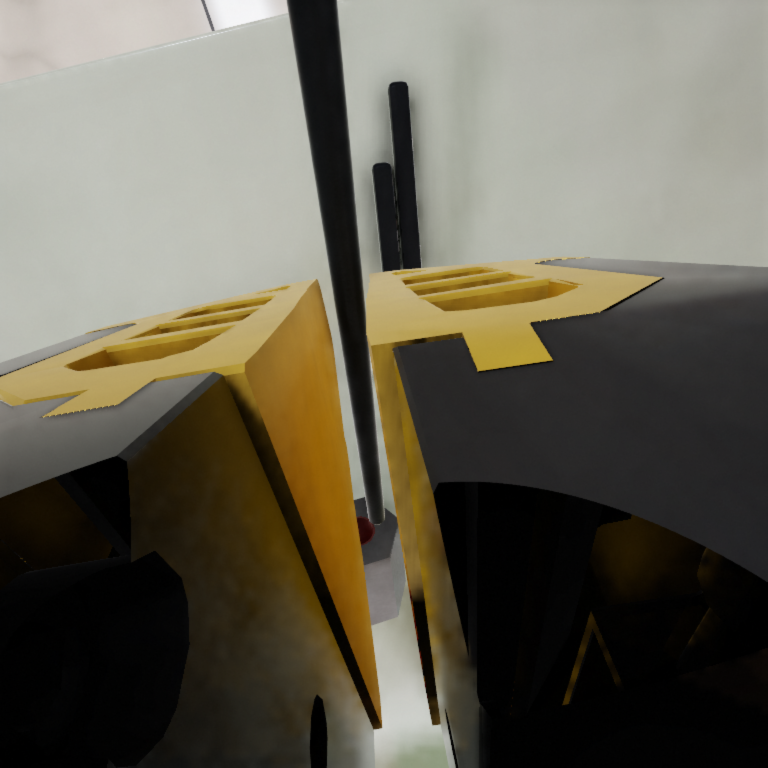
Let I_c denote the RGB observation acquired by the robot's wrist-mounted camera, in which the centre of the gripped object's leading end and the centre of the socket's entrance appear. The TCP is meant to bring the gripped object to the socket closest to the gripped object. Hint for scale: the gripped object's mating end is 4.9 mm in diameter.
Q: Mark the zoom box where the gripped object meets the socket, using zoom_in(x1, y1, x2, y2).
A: zoom_in(280, 430, 460, 610)
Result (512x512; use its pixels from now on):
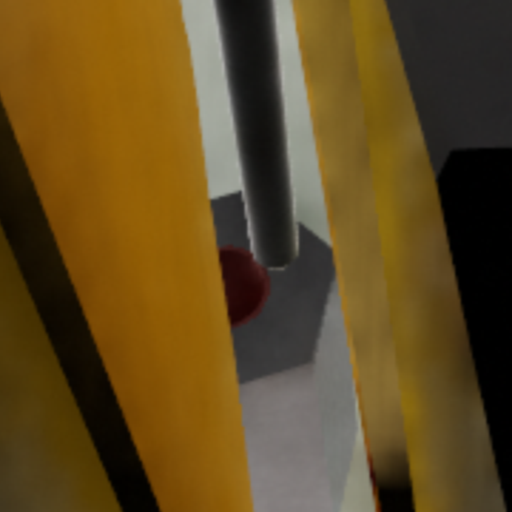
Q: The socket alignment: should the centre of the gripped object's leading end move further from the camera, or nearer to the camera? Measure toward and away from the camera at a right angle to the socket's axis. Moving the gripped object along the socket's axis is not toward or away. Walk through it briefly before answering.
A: Leading end at [276, 257], socket at [223, 287]
Gap along the axis ≈ 16.5 mm
Pushed straight in, it lands at [290, 343]
Its miss has a component of 69.4 px nearer to the camera
Scale that way ≈ 8.67 px/mm
Offset = 69.4 / 8.67 = 8.0 mm
=> Further
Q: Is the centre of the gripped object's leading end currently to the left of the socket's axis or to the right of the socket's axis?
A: Right
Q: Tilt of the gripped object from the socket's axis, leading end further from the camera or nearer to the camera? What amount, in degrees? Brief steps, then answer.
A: If it were straight, the gripped object would be seen about 32° from end-on
It's seen about 36° from end-on
Its tail end leans 36 - 32 = 4° further from the camera, so its leading end points nearer to the camera
=> Nearer, 4°
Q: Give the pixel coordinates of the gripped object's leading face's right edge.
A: [299, 252]
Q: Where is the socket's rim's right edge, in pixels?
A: [264, 278]
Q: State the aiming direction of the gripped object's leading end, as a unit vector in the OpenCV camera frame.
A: [0.07, 0.79, 0.61]
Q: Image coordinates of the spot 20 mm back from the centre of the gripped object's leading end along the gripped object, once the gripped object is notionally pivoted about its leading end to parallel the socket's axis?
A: [256, 130]
